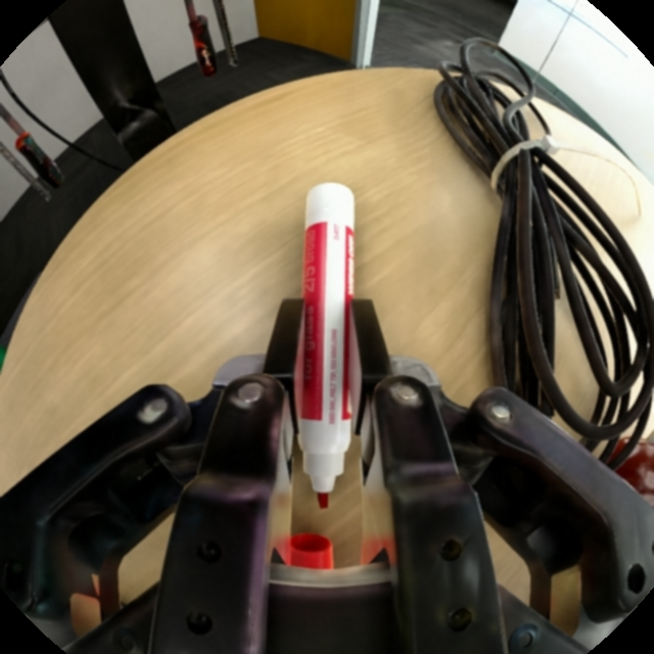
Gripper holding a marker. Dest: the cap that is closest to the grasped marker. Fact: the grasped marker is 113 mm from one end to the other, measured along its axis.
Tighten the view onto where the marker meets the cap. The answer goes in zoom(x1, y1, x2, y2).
zoom(220, 400, 420, 600)
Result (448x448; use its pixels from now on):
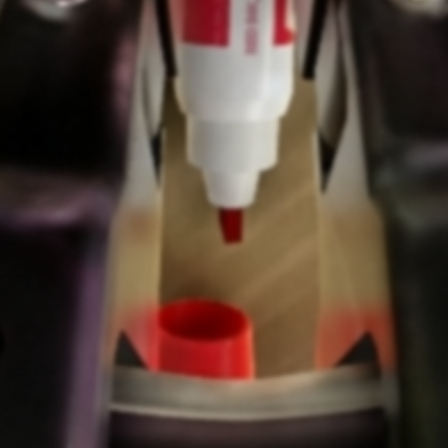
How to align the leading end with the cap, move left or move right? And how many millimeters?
left, 4.4 mm
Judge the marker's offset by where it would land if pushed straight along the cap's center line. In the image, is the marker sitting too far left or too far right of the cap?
Right
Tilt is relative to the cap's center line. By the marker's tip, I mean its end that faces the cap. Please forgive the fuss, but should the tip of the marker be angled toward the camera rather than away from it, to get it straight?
Yes
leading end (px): (231, 240)
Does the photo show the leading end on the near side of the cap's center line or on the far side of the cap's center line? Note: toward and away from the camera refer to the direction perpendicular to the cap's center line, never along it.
near side
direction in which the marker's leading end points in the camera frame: [-0.02, 0.98, -0.20]
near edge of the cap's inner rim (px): (199, 341)
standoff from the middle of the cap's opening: 15.5 mm
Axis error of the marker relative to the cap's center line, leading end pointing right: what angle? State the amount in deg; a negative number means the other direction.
0
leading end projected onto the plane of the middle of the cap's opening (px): (229, 326)
